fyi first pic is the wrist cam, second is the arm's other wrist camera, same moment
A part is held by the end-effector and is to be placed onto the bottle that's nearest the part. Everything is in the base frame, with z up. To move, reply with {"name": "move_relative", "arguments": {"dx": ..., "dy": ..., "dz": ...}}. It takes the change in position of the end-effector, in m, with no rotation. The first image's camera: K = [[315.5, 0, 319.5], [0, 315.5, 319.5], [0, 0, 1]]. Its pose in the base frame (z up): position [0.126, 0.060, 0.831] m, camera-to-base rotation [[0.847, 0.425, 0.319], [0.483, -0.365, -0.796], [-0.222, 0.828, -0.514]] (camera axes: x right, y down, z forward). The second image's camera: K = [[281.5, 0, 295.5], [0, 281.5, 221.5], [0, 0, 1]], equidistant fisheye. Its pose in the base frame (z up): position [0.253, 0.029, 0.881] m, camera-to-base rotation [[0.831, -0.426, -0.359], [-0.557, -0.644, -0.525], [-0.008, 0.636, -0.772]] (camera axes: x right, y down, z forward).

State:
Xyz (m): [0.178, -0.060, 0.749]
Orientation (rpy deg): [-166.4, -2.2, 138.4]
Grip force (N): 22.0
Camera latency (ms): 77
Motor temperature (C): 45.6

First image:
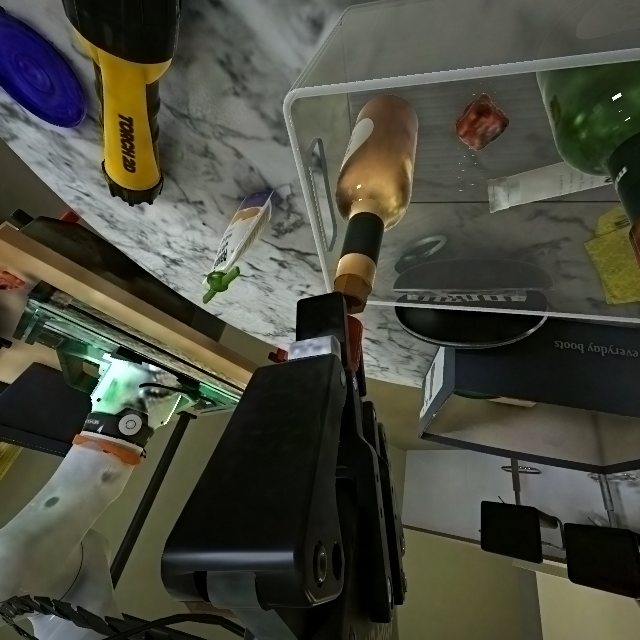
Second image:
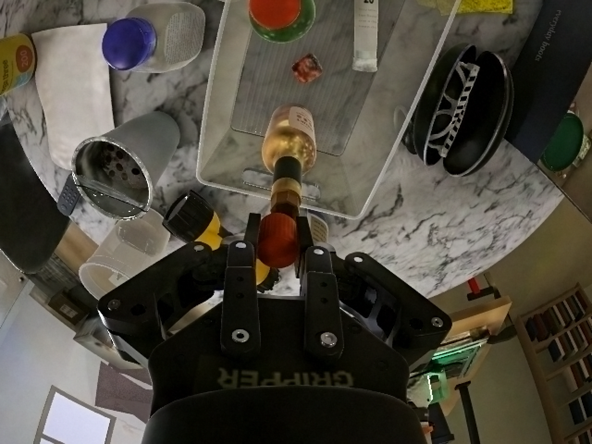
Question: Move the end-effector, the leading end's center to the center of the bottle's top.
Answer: {"name": "move_relative", "arguments": {"dx": 0.003, "dy": -0.002, "dz": -0.016}}
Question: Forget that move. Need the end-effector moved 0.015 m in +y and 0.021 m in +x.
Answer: {"name": "move_relative", "arguments": {"dx": 0.021, "dy": 0.015, "dz": 0.000}}
